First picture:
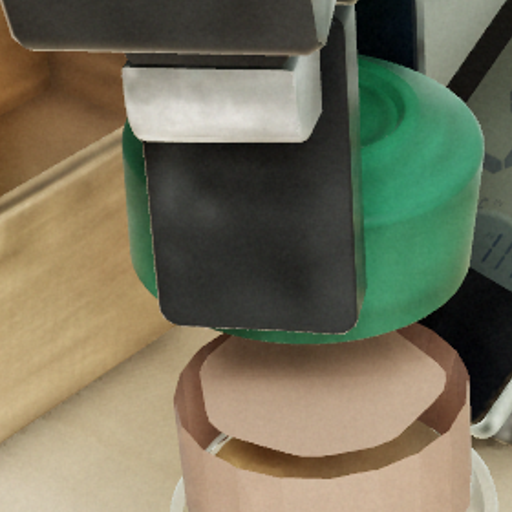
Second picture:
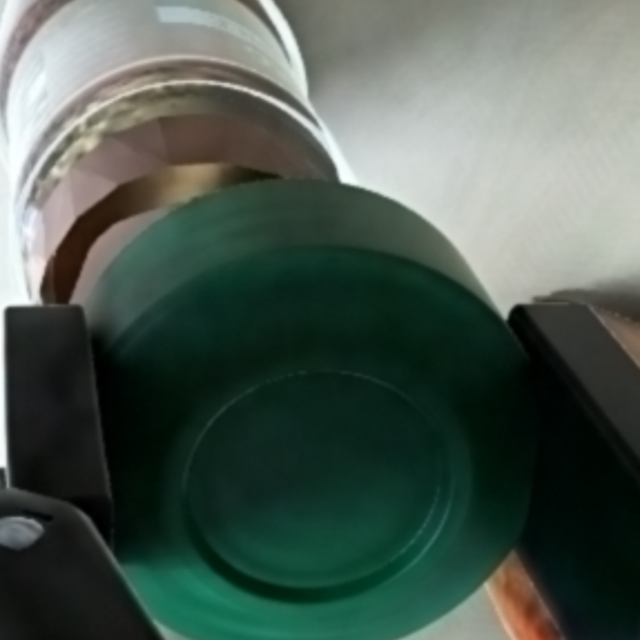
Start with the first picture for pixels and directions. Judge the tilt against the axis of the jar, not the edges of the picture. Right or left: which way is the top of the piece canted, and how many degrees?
Right, 5 degrees
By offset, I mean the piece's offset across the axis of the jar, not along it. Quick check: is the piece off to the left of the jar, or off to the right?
It's off to the left.
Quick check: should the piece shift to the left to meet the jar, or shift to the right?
It should shift to the right.
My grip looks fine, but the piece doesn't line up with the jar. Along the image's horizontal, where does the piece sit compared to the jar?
To the left of it.
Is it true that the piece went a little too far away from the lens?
Yes
